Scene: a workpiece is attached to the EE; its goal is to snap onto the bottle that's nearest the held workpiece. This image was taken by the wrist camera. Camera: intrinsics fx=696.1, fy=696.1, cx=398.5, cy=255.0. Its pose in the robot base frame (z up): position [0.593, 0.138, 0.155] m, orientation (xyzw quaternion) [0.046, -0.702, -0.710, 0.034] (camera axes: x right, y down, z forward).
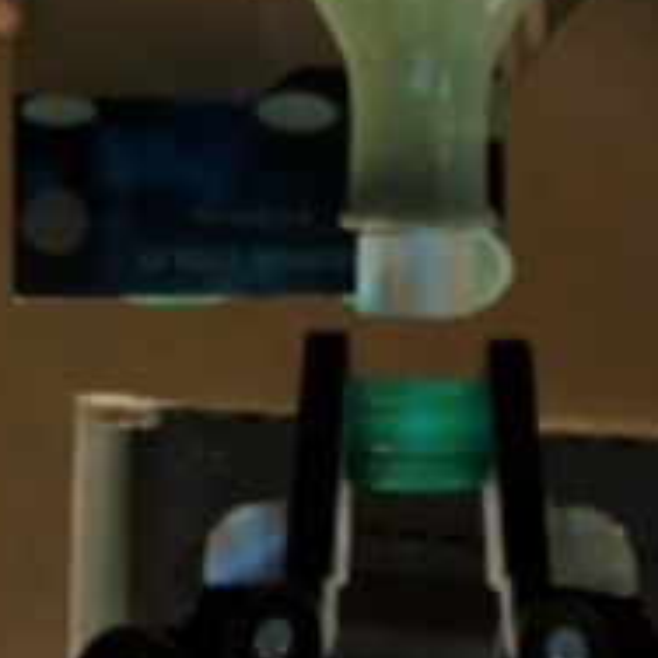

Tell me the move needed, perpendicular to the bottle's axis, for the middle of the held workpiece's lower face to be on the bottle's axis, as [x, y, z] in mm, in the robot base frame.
[0.4, 0.0, 0.0]
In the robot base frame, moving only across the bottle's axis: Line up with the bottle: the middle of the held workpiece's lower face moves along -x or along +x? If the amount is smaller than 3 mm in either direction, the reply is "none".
none
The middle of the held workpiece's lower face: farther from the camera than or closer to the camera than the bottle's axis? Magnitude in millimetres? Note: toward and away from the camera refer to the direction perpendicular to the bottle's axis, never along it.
Unclear from this view: probably between 11.0 mm closer and 16.0 mm farther. A closer look or another angle would help.
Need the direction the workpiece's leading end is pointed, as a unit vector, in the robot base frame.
[-0.02, 0.20, -0.98]
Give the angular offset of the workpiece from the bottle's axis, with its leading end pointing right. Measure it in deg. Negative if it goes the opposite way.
-0.5
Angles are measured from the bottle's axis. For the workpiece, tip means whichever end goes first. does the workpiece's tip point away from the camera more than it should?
yes
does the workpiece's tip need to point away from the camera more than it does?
no
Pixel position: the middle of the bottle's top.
[415, 311]
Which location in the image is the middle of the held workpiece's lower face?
[416, 378]
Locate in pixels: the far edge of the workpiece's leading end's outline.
[416, 379]
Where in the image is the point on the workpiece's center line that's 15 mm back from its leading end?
[415, 469]
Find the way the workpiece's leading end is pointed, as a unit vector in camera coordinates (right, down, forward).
[0.01, -0.98, 0.19]
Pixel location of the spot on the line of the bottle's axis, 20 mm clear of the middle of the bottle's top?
[413, 427]
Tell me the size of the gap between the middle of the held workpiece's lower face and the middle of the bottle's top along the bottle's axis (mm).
11.6 mm
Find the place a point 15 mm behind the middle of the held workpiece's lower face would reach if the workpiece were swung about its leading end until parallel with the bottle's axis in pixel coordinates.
[415, 466]
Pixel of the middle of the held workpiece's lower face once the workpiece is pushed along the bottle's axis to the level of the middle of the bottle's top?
[417, 311]
